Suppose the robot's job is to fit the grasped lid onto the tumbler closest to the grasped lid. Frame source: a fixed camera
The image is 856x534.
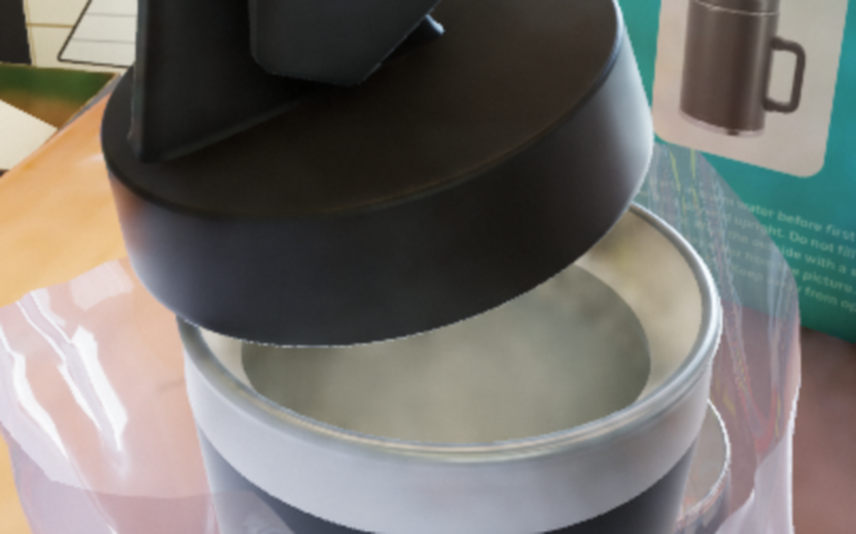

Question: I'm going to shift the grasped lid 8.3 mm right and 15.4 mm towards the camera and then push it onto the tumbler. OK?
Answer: No. Swing the grasped lid's upper end 11.5 degrees right and 8.6 degrees away from the camera, pivoting on its leading end. Then make that move, and slide it straight on.

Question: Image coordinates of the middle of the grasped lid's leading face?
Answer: (382, 156)

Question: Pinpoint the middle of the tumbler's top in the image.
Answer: (443, 270)

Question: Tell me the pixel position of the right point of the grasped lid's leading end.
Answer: (648, 110)

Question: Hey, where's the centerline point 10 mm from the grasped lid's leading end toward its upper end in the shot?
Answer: (366, 97)

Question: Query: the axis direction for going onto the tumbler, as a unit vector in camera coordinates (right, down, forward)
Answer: [0.02, 0.93, 0.37]

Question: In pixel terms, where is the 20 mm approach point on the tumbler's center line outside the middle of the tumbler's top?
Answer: (444, 131)

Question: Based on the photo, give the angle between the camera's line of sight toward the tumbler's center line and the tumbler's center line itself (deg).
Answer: 58.3

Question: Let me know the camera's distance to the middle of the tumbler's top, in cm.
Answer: 14.2 cm

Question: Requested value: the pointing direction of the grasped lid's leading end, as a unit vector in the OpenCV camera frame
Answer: [0.22, 0.84, 0.49]

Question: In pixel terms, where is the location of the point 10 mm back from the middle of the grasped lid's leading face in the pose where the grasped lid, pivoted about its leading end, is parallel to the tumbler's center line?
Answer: (381, 90)

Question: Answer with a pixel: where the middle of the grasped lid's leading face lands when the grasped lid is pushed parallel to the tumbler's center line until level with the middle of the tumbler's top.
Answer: (382, 213)
